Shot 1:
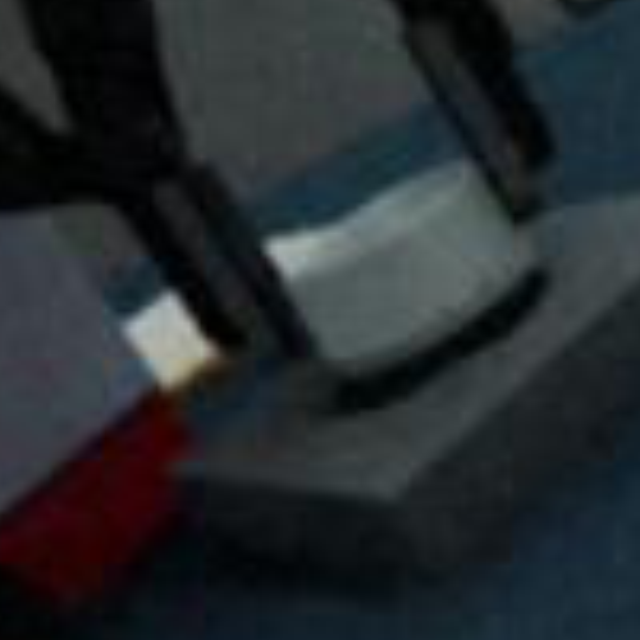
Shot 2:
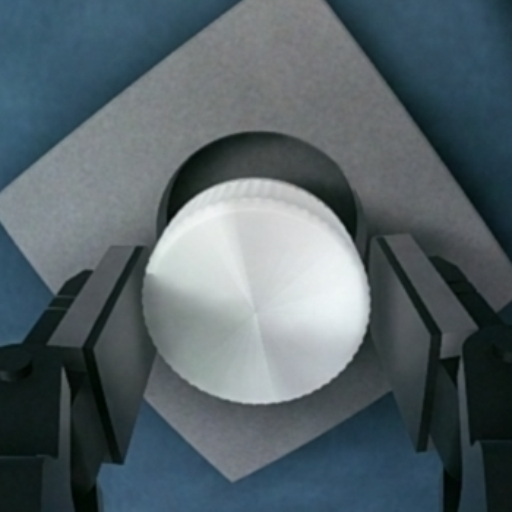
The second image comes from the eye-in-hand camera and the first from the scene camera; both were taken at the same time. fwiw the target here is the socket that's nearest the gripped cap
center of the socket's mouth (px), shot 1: (439, 338)
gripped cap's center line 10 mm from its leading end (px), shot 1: (405, 263)
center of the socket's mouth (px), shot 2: (260, 237)
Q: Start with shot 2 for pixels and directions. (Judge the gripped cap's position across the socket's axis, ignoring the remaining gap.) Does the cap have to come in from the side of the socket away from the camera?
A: Yes
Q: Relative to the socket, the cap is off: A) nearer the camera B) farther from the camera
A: B
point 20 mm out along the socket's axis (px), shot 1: (378, 241)
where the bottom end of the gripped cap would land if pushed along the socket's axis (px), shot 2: (257, 270)
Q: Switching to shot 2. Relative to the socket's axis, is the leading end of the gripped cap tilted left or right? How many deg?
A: 1 degree left
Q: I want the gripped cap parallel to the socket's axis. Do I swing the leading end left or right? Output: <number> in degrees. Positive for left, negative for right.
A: -1
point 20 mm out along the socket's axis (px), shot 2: (259, 269)
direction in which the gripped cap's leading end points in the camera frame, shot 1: [0.51, 0.83, 0.23]
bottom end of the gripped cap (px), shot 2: (257, 275)
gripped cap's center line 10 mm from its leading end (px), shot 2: (257, 293)
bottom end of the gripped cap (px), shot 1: (435, 310)
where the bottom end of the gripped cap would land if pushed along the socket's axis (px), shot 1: (444, 323)
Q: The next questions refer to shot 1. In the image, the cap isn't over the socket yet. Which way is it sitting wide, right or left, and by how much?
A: Right, 2 mm
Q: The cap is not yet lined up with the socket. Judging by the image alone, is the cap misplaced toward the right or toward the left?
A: Toward the right
